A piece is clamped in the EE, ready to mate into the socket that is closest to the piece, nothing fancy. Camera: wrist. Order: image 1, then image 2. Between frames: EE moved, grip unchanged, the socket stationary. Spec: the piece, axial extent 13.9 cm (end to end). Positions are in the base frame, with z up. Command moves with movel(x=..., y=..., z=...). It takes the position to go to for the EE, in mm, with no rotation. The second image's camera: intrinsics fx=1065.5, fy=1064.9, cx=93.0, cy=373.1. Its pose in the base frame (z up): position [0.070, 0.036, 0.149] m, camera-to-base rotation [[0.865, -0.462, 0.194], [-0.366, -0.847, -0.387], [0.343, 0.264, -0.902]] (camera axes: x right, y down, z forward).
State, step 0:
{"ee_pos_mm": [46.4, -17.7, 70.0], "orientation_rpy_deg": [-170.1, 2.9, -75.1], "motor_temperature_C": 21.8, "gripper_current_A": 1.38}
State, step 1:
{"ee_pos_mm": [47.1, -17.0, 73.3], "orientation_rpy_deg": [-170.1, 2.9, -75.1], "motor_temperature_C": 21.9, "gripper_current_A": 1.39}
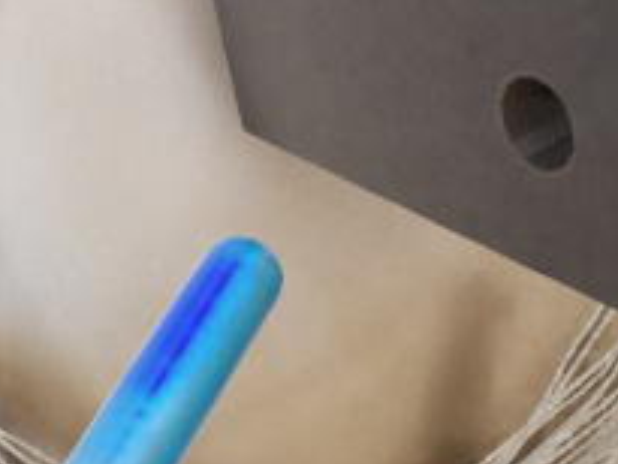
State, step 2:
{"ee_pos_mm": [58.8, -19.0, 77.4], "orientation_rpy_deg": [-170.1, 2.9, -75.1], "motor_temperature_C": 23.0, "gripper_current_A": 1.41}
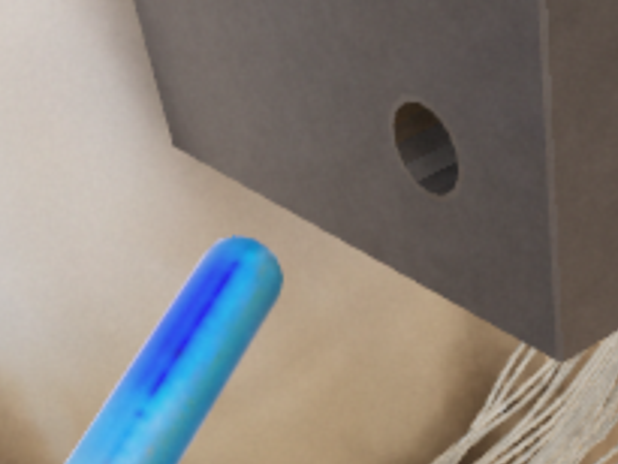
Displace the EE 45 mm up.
movel(x=58.8, y=-19.0, z=122.4)

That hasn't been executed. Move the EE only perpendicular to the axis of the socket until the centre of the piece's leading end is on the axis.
movel(x=58.8, y=-18.3, z=74.4)
